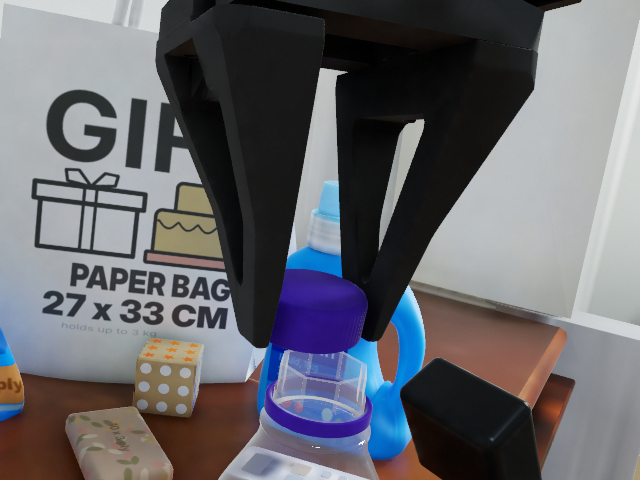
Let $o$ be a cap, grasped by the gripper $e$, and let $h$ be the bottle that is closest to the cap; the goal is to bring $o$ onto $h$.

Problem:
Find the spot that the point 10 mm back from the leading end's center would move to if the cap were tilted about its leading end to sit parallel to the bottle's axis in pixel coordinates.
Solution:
(311, 291)
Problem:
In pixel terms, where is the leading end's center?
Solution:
(305, 327)
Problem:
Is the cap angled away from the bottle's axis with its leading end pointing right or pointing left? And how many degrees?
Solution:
Left, 1.0°
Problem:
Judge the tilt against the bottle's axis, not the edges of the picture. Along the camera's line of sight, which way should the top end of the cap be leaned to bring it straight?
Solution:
Away from the camera
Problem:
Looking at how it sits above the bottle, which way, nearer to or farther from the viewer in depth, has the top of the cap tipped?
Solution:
Toward the viewer
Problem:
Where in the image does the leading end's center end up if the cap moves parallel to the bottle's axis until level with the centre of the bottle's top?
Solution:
(301, 358)
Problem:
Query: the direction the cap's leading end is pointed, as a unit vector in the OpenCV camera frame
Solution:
[-0.16, 0.94, 0.30]
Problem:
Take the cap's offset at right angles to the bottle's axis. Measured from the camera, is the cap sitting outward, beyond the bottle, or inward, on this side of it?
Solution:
Outward
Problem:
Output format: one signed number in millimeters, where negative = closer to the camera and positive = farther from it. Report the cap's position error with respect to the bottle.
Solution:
1.4
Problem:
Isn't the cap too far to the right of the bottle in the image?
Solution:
No
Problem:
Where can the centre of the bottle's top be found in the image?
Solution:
(324, 363)
